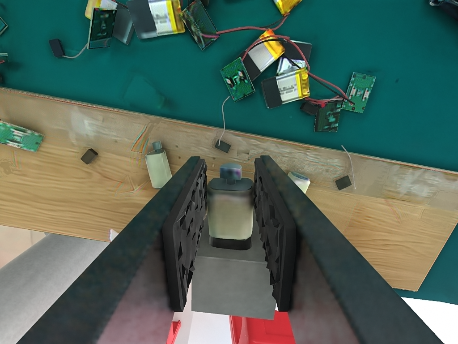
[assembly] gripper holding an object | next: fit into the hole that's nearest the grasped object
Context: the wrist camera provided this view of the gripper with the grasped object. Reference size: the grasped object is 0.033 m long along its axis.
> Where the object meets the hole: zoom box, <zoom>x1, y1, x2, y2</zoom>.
<zoom>180, 150, 310, 280</zoom>
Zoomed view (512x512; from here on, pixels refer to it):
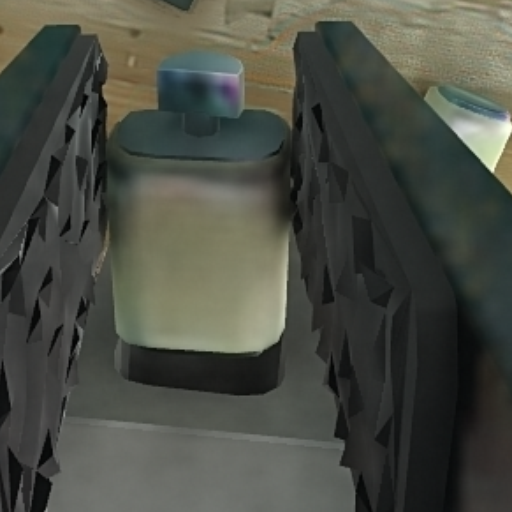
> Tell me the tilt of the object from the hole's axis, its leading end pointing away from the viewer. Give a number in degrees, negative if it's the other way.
6
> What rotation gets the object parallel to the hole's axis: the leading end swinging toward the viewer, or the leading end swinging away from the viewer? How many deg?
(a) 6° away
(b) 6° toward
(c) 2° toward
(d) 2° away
b
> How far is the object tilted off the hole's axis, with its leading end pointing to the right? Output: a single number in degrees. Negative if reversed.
4
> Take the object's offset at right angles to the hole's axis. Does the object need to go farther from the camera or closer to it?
Farther from the camera, by 2.1 mm.
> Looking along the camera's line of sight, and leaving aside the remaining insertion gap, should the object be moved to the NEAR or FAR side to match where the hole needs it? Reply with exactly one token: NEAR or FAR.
FAR
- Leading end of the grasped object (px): (201, 325)
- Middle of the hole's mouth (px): (201, 354)
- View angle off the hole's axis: 54°
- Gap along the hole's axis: 5.5 mm
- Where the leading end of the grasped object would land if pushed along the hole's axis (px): (198, 364)
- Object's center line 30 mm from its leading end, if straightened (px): (218, 88)
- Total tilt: 7°
